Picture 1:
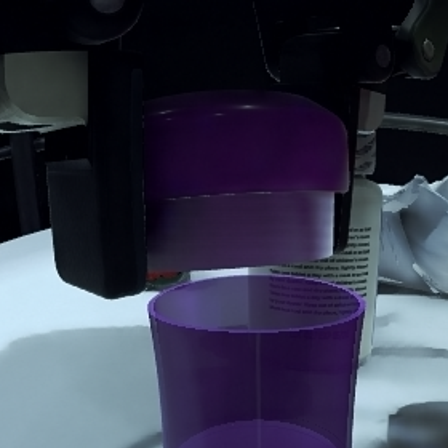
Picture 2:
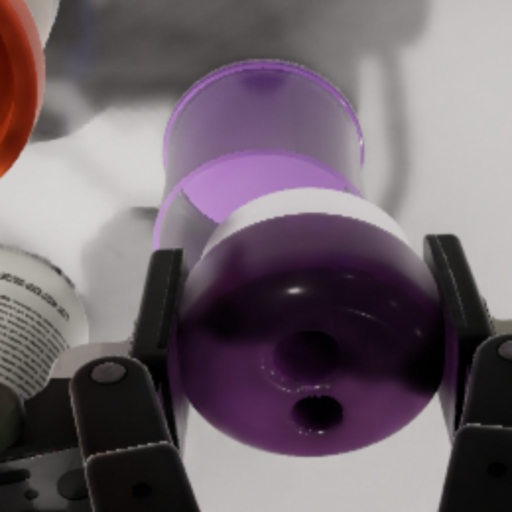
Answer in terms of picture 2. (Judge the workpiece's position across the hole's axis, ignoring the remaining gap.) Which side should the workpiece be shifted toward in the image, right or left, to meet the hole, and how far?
Left, 7.7 mm

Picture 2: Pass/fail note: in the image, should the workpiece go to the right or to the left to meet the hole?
To the left

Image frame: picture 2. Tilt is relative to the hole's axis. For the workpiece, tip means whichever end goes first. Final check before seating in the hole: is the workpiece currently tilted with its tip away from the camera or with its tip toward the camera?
It is tilted with its tip 4° toward the camera.

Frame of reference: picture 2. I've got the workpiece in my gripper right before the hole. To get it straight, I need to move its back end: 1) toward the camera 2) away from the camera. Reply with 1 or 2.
1
